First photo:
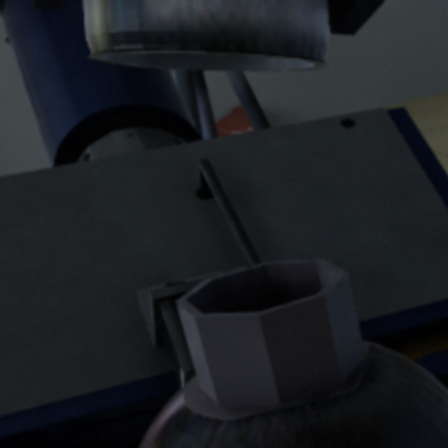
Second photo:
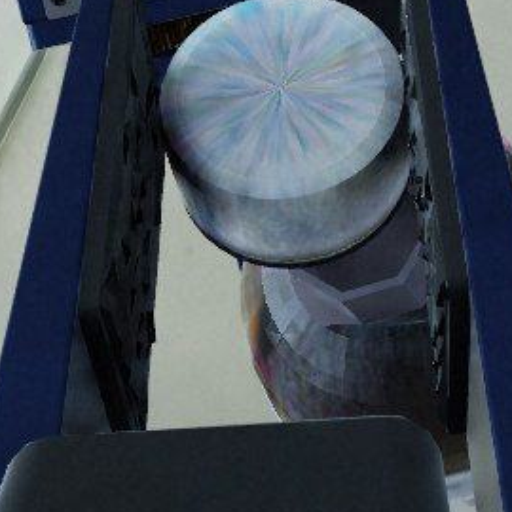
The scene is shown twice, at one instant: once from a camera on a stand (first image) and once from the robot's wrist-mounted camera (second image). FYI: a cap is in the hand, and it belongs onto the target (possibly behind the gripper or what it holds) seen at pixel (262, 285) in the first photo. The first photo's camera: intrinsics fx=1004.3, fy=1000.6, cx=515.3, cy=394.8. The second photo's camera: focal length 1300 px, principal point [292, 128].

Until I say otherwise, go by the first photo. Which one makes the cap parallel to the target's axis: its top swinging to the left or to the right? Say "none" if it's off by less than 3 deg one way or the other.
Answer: left
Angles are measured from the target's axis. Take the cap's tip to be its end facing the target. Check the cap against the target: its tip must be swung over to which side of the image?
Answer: Right
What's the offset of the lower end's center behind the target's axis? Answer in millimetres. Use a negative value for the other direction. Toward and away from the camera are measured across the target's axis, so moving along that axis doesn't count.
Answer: -2.7
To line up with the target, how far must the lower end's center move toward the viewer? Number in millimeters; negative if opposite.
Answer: -2.7
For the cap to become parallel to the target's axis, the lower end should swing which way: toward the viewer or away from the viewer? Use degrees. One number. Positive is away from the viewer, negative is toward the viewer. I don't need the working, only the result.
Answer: 10
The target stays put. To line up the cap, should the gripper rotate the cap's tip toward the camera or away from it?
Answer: Rotate the tip 10° away from the camera.
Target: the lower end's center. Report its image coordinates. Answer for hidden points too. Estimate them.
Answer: [212, 62]
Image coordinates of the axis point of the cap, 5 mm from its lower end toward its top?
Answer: [209, 24]
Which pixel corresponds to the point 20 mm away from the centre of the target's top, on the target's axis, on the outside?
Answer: [232, 158]
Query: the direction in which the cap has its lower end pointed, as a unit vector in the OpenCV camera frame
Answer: [-0.01, 0.97, 0.24]
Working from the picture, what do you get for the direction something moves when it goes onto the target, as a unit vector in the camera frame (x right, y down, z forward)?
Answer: [0.11, 0.90, 0.43]
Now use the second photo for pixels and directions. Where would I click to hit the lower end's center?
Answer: [293, 162]
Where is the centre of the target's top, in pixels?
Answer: [354, 220]
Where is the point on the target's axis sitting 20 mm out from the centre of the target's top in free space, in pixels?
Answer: [320, 177]
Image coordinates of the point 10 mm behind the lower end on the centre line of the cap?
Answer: [286, 123]
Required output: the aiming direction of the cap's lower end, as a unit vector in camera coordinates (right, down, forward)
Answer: [0.10, 0.52, 0.85]
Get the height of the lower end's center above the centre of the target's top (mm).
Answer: 33.8
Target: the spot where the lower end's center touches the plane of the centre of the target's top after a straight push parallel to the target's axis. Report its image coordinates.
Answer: [354, 236]
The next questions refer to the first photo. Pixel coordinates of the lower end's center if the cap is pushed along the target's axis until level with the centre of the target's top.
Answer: [264, 290]
